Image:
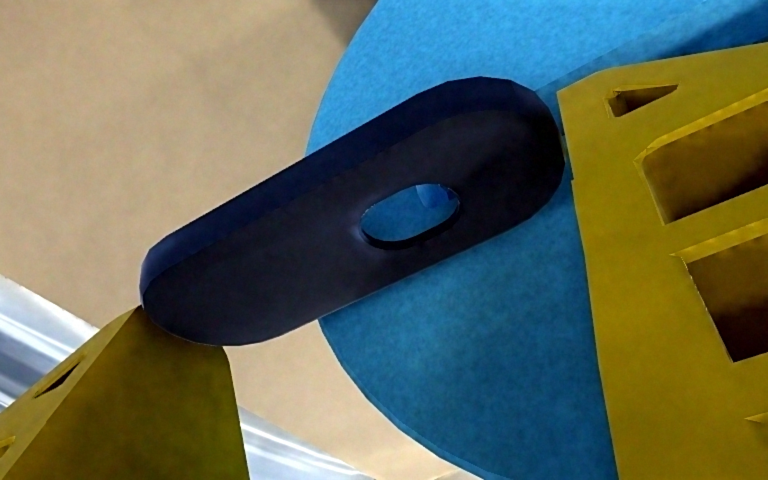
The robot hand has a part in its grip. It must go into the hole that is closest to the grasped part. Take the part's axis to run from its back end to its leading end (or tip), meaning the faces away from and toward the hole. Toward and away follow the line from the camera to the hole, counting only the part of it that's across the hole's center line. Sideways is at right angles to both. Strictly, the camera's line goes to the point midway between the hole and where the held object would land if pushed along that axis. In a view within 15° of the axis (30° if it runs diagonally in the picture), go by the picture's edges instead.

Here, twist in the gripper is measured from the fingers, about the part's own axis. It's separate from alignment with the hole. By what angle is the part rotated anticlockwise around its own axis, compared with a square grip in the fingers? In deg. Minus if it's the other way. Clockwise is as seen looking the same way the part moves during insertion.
2

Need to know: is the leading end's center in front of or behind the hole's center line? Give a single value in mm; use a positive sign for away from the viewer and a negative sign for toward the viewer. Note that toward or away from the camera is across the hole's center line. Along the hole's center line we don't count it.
-7.4

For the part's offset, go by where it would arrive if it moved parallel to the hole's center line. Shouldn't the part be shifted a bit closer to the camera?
No

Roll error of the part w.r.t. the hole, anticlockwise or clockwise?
anticlockwise

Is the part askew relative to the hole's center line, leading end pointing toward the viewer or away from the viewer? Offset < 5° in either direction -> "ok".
ok

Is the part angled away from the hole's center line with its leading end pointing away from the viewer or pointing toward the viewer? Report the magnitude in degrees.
4° toward

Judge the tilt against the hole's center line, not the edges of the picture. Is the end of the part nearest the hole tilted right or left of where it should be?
left

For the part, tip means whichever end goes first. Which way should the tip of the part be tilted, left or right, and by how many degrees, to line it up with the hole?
Right, 4 degrees

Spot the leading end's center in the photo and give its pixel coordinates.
(387, 275)

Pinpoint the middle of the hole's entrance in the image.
(602, 89)

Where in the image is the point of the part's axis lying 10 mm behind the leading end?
(340, 235)

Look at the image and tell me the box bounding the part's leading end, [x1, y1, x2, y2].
[252, 188, 550, 347]

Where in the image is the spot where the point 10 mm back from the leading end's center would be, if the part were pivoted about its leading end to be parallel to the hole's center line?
(338, 243)

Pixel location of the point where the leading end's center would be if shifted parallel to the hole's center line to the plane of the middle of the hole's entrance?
(427, 301)

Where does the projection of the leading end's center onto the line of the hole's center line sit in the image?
(579, 43)

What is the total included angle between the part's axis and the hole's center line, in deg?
5
